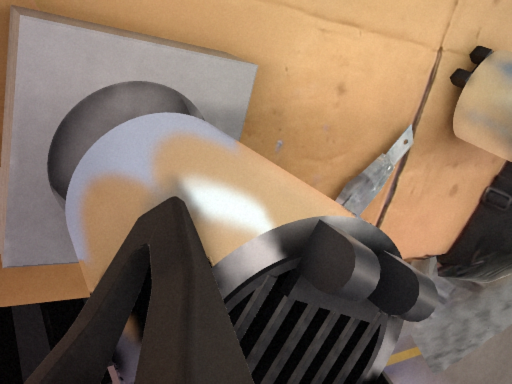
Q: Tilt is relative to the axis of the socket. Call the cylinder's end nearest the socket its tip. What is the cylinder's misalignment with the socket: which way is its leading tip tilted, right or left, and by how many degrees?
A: Right, 2 degrees
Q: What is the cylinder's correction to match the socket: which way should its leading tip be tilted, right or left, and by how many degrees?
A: Left, 2 degrees
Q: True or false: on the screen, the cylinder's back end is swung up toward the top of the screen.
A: True
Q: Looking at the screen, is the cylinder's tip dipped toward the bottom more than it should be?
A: Yes
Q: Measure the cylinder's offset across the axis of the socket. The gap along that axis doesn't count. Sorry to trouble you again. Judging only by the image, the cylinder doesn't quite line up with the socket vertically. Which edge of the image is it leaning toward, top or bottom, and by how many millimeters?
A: Bottom, 5.2 mm
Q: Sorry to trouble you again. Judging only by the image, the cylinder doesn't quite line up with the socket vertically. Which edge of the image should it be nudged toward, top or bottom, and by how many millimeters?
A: Top, 5.2 mm
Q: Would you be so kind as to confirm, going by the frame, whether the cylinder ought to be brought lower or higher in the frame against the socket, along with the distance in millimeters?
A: Higher, 5.2 mm
